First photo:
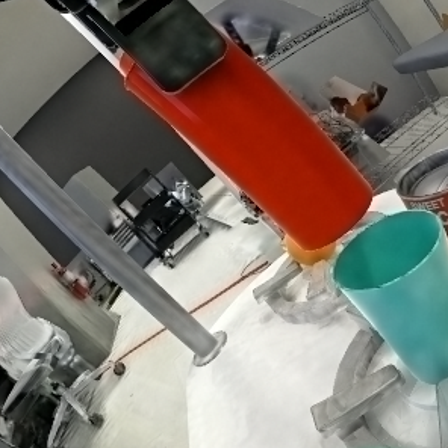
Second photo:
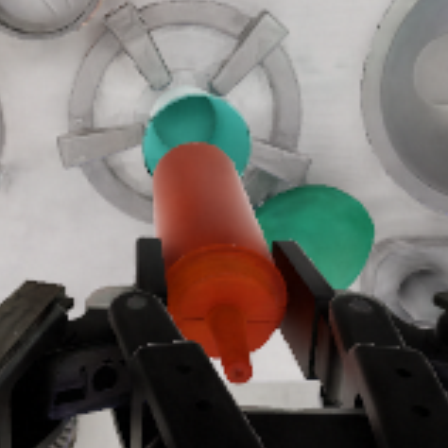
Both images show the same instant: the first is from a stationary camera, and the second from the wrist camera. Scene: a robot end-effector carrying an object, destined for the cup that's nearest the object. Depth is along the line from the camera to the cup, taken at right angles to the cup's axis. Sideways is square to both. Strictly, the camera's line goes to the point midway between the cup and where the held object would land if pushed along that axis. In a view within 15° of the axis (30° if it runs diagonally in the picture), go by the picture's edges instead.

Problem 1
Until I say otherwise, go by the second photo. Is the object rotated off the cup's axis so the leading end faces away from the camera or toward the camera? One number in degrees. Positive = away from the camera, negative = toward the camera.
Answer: -5

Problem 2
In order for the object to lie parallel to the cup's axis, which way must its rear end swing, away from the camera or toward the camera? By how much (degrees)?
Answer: Toward, 5°

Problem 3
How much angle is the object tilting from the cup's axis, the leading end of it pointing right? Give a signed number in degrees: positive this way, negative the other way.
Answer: 3

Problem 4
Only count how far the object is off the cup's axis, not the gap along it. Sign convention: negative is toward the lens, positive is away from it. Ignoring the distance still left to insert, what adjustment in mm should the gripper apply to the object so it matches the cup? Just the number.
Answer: -7.5

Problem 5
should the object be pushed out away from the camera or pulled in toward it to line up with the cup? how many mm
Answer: pulled in toward the camera, 7.5 mm
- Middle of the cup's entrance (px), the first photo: (385, 246)
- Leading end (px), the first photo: (335, 217)
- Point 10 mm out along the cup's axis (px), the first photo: (372, 226)
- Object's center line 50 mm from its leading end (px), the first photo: (238, 116)
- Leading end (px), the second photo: (194, 181)
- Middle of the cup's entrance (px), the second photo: (196, 147)
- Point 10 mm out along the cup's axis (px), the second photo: (199, 153)
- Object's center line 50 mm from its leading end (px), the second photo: (207, 240)
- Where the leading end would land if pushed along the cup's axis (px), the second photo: (189, 167)
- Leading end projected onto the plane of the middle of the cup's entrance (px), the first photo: (363, 258)
